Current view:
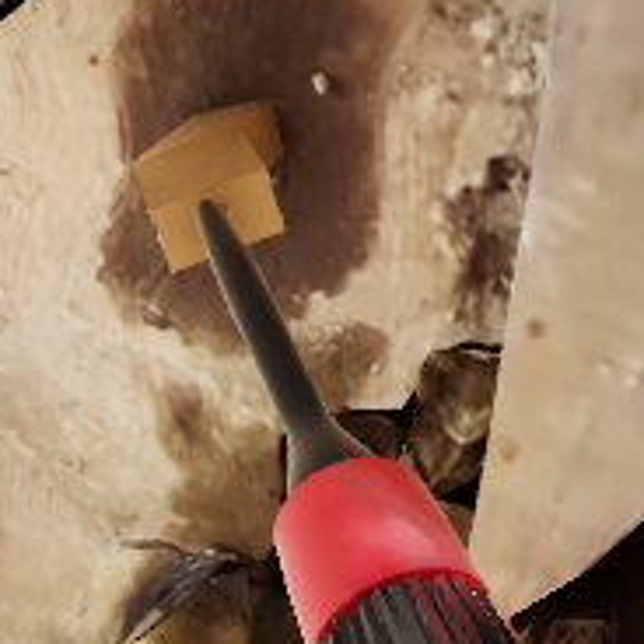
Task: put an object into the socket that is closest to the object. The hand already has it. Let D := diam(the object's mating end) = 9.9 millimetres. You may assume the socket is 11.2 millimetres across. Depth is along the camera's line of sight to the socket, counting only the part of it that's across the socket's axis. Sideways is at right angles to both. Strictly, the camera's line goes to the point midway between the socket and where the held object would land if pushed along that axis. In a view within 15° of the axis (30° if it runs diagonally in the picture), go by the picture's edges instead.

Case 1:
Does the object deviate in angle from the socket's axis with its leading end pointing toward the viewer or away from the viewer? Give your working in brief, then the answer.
If it were straight, the object would be seen about 23° from end-on
It's seen about 27° from end-on
Its tail end leans 27 - 23 = 4° away from the viewer, so its leading end points toward the viewer
=> Toward

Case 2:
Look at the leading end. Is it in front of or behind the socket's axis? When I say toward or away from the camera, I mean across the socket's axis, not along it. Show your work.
Leading end at (204, 203), socket at (213, 218)
Gap along the axis ≈ 3.5 mm
Pushed straight in, it lands at (202, 199)
Its miss has a component of 21.8 px toward the viewer
Scale that way ≈ 3.02 px/mm
Offset = 21.8 / 3.02 = 7.2 mm
=> In front
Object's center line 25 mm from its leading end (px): (222, 240)
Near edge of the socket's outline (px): (205, 203)
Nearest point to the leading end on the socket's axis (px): (215, 222)
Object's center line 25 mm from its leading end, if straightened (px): (219, 235)
